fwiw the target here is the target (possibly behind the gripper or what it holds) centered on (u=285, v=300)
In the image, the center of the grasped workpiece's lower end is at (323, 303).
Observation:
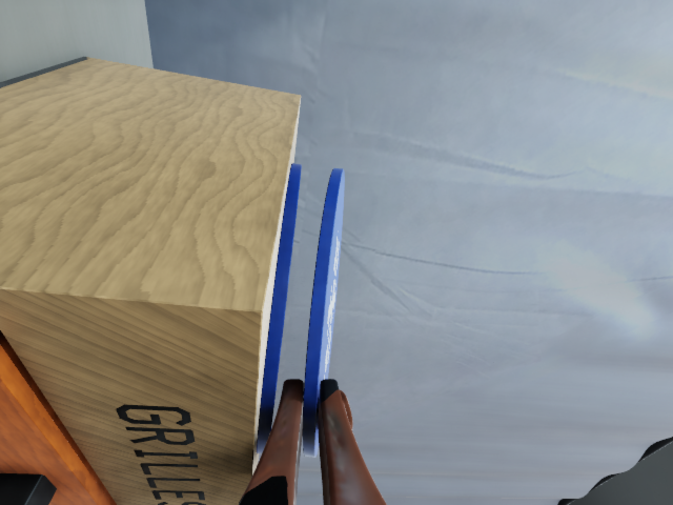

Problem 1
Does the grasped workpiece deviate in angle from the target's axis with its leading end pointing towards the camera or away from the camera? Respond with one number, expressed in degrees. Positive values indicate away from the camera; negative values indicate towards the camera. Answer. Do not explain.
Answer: 10
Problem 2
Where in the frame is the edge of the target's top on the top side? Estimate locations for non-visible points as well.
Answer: (300, 173)
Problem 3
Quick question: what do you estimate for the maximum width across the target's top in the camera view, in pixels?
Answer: 290 px
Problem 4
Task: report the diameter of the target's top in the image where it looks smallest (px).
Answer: 3 px
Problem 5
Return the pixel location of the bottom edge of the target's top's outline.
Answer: (269, 442)
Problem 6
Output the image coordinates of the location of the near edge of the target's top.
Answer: (286, 300)
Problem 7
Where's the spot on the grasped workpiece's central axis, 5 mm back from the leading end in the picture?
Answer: (332, 304)
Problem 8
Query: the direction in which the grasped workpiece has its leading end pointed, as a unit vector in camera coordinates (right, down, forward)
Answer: [-1.00, -0.09, 0.04]
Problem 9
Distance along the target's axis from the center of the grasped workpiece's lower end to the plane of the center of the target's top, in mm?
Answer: 21.4 mm
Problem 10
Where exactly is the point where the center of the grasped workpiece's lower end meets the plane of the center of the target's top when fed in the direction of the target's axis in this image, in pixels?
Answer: (285, 299)
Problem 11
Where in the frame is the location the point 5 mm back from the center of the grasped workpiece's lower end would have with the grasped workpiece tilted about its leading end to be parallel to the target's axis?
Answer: (332, 304)
